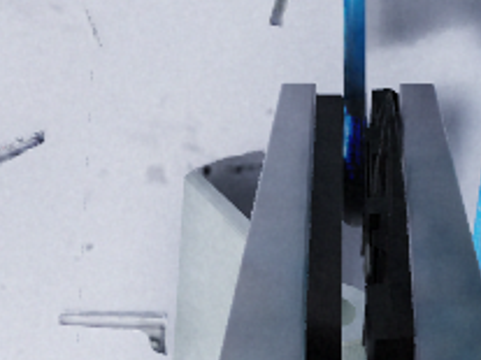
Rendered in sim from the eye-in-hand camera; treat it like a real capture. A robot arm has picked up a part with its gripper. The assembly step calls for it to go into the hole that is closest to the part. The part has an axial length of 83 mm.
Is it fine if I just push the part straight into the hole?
No. Swing the part's rear end 6° right and 2° towards the camera, pivoting on its leading end. Shift the part 1.8 mm left and 1.7 mm towards the camera. Then guide it straight in.
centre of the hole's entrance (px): (329, 310)
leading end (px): (356, 224)
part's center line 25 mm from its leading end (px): (355, 24)
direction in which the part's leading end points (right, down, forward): [0.04, 0.88, 0.47]
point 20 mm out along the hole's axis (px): (347, 166)
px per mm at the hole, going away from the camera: 5.2
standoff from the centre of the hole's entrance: 11.4 mm
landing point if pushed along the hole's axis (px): (345, 304)
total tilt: 7°
